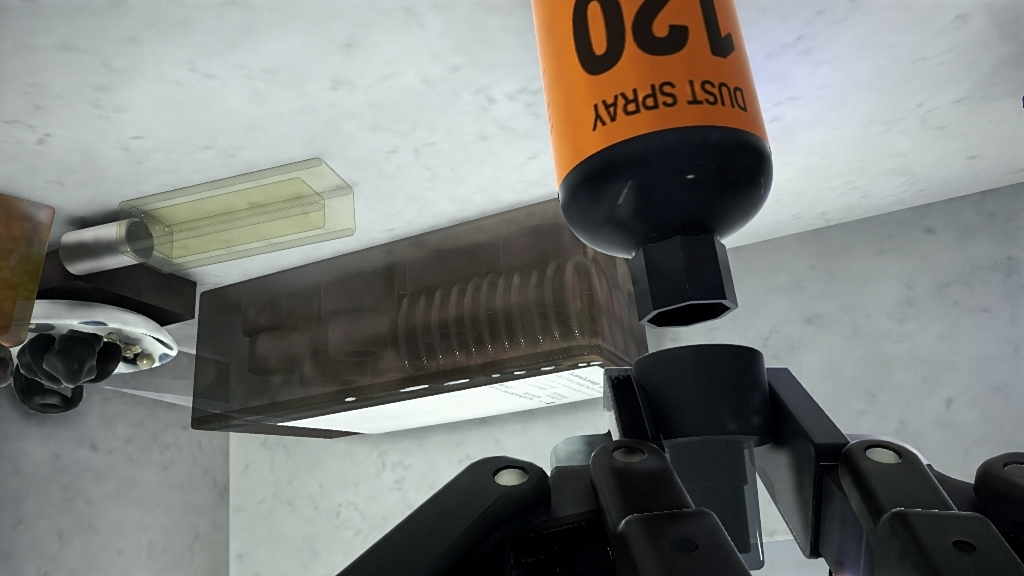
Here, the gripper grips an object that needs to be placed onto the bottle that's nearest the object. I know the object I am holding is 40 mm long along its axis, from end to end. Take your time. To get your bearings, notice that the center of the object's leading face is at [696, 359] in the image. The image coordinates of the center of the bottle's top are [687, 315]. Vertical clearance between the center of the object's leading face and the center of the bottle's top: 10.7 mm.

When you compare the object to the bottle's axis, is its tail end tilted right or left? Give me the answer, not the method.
left

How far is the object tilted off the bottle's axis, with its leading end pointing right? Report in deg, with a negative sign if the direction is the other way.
+4.6

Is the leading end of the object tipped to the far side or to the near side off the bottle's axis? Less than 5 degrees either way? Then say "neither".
neither

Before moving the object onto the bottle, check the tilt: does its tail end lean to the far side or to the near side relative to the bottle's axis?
near side

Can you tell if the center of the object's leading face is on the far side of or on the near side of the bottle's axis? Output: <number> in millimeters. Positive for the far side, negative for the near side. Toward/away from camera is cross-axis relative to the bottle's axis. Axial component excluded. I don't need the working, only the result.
-4.6
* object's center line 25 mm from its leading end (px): [710, 486]
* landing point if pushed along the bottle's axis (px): [686, 309]
